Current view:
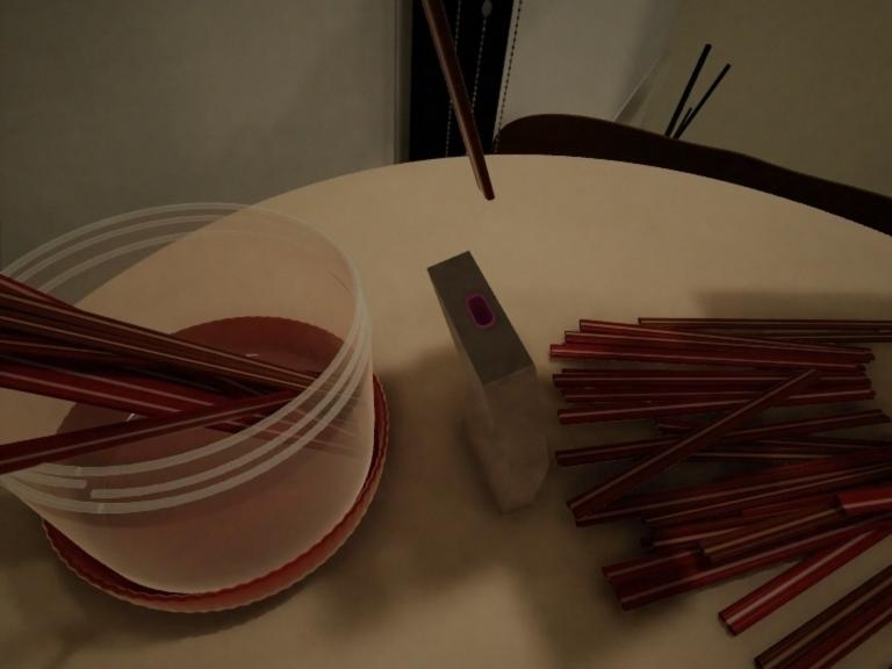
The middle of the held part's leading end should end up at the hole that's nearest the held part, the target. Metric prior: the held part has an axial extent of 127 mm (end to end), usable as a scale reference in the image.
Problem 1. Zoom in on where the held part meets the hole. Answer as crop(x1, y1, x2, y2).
crop(370, 50, 780, 460)
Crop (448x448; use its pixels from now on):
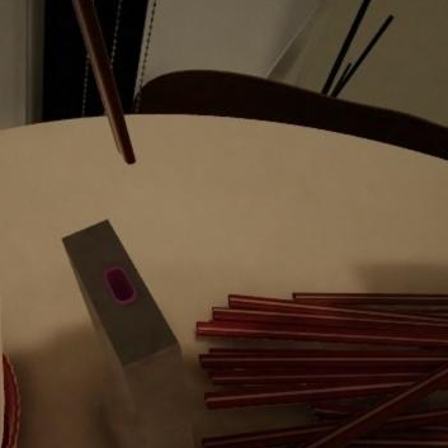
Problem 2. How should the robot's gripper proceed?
Swing the held part's back end 4° right, pivoting on its leading end. Shift the held part 6.1 mm left and 8.9 mm closer to the camera. Then guide it straight in.
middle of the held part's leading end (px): [126, 153]
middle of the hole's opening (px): [119, 284]
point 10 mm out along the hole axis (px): [110, 249]
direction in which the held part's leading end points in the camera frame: [0.29, 0.55, 0.78]
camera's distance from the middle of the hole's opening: 10.0 cm
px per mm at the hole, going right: 5.3
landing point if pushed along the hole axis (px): [143, 243]
